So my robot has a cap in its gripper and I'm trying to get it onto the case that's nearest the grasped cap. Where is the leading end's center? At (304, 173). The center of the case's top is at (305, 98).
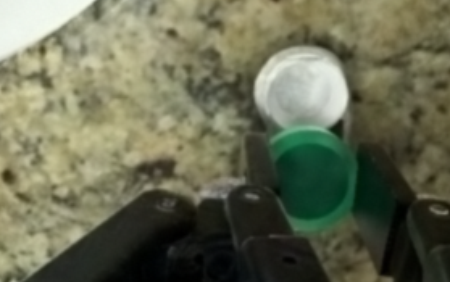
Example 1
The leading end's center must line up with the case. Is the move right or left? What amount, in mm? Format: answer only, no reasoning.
7.8 mm right

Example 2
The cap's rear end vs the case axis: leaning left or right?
right

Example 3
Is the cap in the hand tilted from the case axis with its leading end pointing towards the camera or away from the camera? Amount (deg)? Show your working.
Leading end at (304, 173)
10 mm back along its center line: (309, 182)
If it were straight, that would be at (308, 189)
The difference has a component of 6.1 px towards the camera
At about 2.98 px/mm, that's 6.1 / 2.98 = 2.0 mm
Its rear end leans asin(2.0 / 10) = 12° that way, so its leading end points away from the camera
Final answer: 12 degrees away

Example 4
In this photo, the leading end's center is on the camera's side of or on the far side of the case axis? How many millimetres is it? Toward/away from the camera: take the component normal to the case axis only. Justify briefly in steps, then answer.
Leading end at (304, 173), case at (305, 98)
Gap along the axis ≈ 13.5 mm
Pushed straight on, it lands at (298, 154)
Its miss has a component of 51.2 px away from the camera
Scale that way ≈ 2.79 px/mm
Offset = 51.2 / 2.79 = 18.4 mm
Final answer: 18.4 mm to the far side
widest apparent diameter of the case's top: 84 px
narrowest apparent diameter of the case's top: 77 px
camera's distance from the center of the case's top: 18.6 cm
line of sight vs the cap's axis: 18 degrees
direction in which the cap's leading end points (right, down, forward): [0.01, -0.15, 0.99]
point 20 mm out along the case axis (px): (315, 123)
